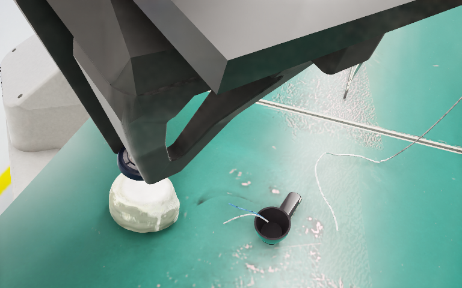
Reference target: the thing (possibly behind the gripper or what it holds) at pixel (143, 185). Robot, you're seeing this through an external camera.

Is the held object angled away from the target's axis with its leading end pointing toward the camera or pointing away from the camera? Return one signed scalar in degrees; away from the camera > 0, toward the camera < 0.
+12
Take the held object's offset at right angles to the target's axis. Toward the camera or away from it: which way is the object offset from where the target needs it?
Toward
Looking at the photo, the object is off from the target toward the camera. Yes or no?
Yes
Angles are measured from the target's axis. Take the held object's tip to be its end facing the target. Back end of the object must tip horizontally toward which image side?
Left
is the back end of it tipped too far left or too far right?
right
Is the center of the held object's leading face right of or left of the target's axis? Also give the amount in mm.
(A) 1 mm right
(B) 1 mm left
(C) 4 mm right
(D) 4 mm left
B
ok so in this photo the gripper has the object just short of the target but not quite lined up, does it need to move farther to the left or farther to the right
farther to the right
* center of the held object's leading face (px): (139,162)
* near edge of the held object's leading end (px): (138,181)
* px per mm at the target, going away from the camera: 1.8
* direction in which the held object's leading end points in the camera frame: [-0.27, 0.63, 0.73]
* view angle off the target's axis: 46°
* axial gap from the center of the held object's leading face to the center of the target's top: 12 mm
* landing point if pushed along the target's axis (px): (139,187)
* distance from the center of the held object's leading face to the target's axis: 2 mm
